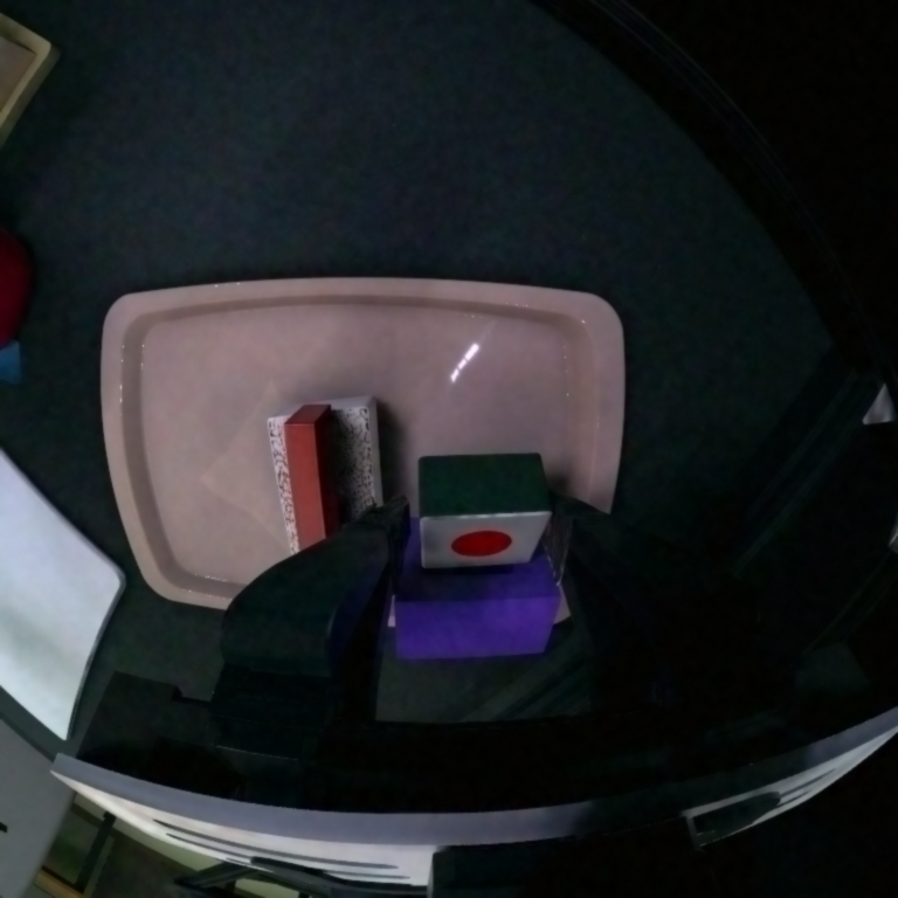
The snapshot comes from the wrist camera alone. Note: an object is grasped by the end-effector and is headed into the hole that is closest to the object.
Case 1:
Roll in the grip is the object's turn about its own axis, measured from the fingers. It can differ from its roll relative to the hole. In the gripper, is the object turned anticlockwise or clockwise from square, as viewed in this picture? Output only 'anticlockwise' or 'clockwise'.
anticlockwise

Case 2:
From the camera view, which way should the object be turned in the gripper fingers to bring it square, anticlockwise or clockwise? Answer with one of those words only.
clockwise

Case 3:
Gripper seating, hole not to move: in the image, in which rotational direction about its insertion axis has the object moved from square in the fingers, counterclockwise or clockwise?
Counterclockwise

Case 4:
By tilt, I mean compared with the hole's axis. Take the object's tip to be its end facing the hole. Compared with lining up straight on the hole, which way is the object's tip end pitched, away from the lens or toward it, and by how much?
Away from the lens, 22.5°
